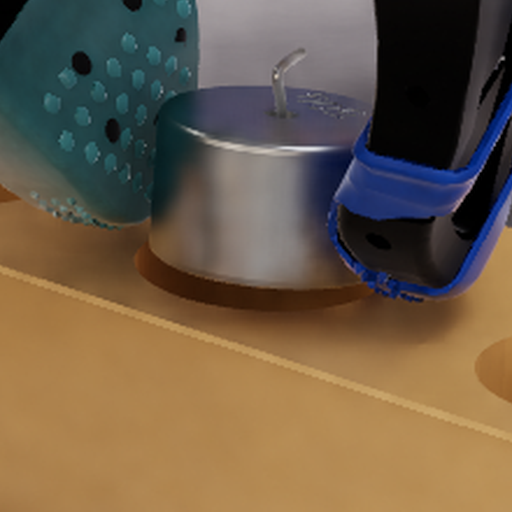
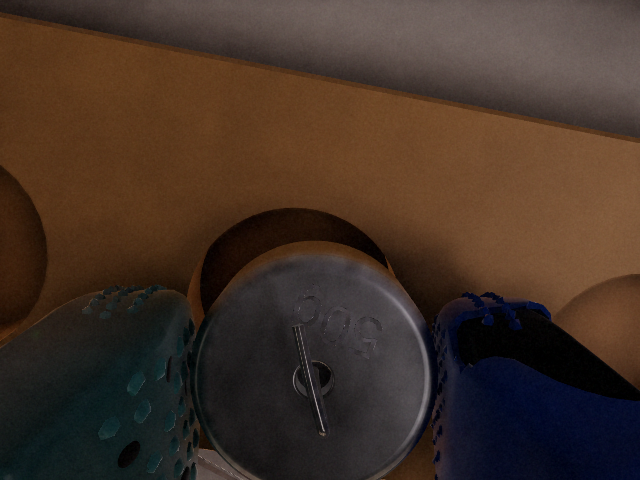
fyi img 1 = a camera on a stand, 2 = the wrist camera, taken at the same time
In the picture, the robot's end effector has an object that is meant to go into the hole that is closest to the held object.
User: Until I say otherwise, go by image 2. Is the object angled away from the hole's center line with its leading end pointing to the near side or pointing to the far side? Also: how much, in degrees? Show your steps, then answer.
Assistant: Leading end at (314, 344)
20 mm back along its center line: (313, 396)
If it were straight, that would be at (317, 414)
The difference has a component of 17.8 px to the near side
At about 10.39 px/mm, that's 17.8 / 10.39 = 1.7 mm
Its back end leans asin(1.7 / 20) = 5° that way, so its leading end points to the far side
Answer: 5 deg to the far side

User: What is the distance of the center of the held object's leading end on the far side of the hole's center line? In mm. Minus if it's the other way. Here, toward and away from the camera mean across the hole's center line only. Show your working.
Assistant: Image 2: leading end at (314, 344), hole at (294, 314)
Image 1: leading end at (270, 257), hole at (261, 265)
Let g be the gap along the axis, d the offset away from image 2's camera, and s the offset to the right in image 2
s ≈ 2.4 mm
In image 2 it looks 3.3 mm out along the axis: 0.28 g + 0.96 d - 0.05 s = 3.3
In image 1 it looks 0.9 mm out along the axis: 0.94 g - 0.31 d - 0.15 s = 0.9
Solving: g = 2.3 mm, d = 2.9 mm
Answer: 2.9

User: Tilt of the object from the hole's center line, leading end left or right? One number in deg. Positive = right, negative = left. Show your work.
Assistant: Leading end at (314, 344)
20 mm back along its center line: (313, 396)
If it were straight, that would be at (317, 414)
The difference has a component of 3.6 px left
At about 11.02 px/mm, that's 3.6 / 11.02 = 0.3 mm
Its back end leans asin(0.3 / 20) = 1° that way, so its leading end points right
Answer: 1
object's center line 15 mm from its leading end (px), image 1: (281, 112)
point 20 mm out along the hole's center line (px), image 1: (271, 77)
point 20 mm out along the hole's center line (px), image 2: (291, 374)
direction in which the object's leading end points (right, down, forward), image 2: [0.00, -0.10, 1.00]
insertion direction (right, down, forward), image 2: [-0.02, -0.18, 0.98]
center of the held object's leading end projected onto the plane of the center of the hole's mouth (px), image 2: (314, 338)
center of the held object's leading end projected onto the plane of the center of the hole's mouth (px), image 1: (269, 278)

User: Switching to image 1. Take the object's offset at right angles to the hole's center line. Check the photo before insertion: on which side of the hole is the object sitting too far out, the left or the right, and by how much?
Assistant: The right, 0.9 mm

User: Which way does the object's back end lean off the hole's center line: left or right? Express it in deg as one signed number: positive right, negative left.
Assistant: 1

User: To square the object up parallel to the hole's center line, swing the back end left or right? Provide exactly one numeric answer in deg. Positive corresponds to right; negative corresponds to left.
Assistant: -1
